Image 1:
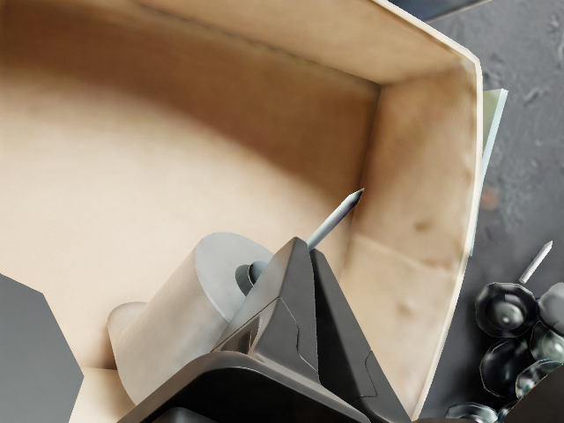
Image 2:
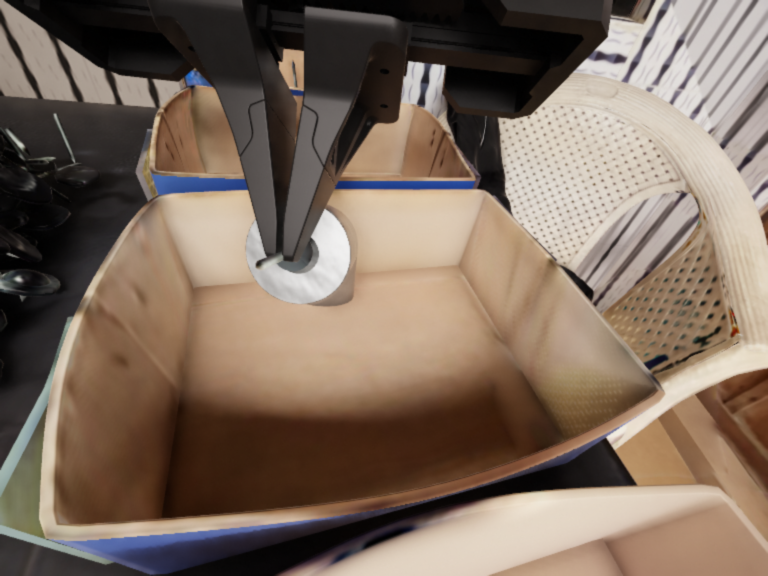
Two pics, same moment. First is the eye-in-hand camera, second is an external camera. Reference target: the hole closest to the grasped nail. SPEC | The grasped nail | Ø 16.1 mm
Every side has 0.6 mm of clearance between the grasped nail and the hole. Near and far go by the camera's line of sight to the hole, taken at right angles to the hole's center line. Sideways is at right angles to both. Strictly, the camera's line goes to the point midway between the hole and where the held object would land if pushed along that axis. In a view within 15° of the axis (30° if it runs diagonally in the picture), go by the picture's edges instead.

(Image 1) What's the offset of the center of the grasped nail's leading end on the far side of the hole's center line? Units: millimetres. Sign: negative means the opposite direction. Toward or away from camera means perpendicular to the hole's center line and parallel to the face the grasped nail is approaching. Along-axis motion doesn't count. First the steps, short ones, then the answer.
Image 1: leading end at (269, 285), hole at (259, 287)
Image 2: leading end at (293, 251), hole at (298, 253)
Let g be the gap along the axis, d the offset away from image 1's camera, and s the offset to the right in image 1
s ≈ 1.7 mm
In image 1 it looks 2.2 mm out along the axis: 0.86 g + 0.52 d = 2.2
In image 2 it looks 1.4 mm out along the axis: 0.26 g + 0.82 d + 0.51 s = 1.4
Solving: g = 2.7 mm, d = -0.2 mm
Answer: -0.2
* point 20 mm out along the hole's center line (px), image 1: (302, 242)
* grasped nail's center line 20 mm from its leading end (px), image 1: (312, 239)
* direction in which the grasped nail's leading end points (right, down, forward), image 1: [-0.61, 0.68, 0.40]
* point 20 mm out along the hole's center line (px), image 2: (284, 259)
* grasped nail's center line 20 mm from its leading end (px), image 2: (278, 257)
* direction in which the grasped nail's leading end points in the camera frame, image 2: [-0.01, -0.22, 0.98]
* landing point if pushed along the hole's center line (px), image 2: (294, 250)
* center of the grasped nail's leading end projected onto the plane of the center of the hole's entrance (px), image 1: (263, 291)

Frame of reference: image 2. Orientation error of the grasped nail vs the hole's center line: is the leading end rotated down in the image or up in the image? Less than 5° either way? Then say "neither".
neither

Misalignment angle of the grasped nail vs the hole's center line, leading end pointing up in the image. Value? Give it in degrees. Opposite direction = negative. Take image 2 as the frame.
1
